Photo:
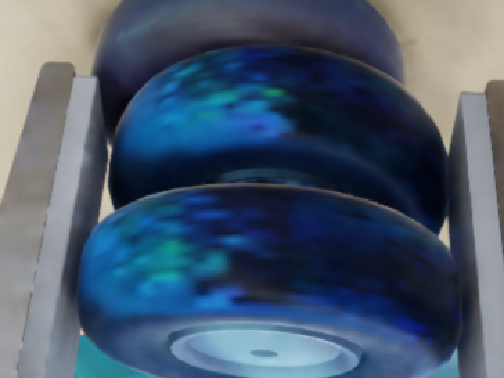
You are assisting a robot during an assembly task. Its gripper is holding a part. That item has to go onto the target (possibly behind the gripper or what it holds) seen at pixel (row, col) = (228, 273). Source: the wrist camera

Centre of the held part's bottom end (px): (269, 240)
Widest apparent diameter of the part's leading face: 346 px
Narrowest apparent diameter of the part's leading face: 118 px
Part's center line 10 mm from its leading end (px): (265, 323)
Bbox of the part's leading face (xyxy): [100, 173, 445, 293]
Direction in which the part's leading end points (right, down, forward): [0.09, -0.87, 0.48]
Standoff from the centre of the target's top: 7 mm
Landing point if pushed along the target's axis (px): (272, 193)

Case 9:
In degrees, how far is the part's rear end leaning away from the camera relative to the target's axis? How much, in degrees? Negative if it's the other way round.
13.6

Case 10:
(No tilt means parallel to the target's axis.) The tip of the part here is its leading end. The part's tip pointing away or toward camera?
toward

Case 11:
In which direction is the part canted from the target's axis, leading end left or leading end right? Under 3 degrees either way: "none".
none

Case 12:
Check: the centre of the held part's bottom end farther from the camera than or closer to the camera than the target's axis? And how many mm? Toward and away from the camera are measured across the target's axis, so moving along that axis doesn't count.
8 mm closer
